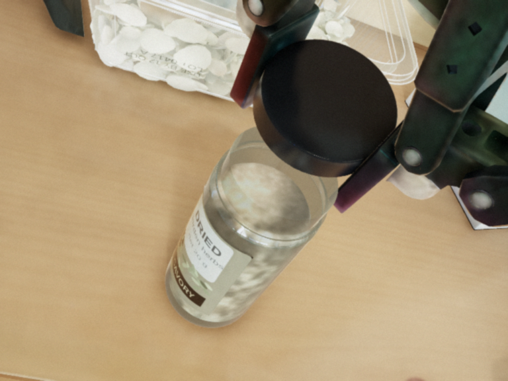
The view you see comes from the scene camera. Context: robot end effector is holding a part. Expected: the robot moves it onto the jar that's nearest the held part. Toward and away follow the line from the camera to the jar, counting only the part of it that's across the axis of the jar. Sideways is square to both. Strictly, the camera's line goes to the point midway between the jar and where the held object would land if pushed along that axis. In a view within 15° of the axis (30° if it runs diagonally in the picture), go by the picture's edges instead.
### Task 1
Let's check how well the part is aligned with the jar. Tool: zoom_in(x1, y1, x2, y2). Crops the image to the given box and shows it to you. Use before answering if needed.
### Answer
zoom_in(180, 20, 420, 260)
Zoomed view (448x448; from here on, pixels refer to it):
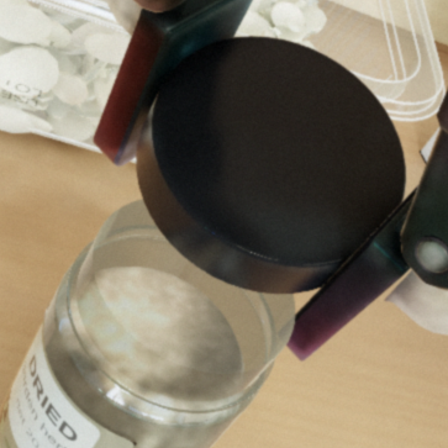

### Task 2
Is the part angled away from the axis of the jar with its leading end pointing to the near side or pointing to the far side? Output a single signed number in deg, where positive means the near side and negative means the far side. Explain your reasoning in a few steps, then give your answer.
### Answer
Leading end at (259, 178)
10 mm back along its center line: (281, 145)
If it were straight, that would be at (287, 136)
The difference has a component of 9.4 px to the near side
At about 3.68 px/mm, that's 9.4 / 3.68 = 2.6 mm
Its rear end leans asin(2.6 / 10) = 15° that way, so its leading end points to the far side
So: -15

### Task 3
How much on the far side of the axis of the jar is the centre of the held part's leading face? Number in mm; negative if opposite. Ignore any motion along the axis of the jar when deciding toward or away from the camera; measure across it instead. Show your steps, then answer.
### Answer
Leading end at (259, 178), jar at (197, 279)
Gap along the axis ≈ 8.8 mm
Pushed straight on, it lands at (237, 212)
Its miss has a component of 78.6 px to the far side
Scale that way ≈ 4.0 px/mm
Offset = 78.6 / 4.0 = 19.6 mm
So: +19.6
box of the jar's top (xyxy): [92, 197, 295, 372]
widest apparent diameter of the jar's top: 219 px
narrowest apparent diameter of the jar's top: 155 px
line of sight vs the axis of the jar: 45°
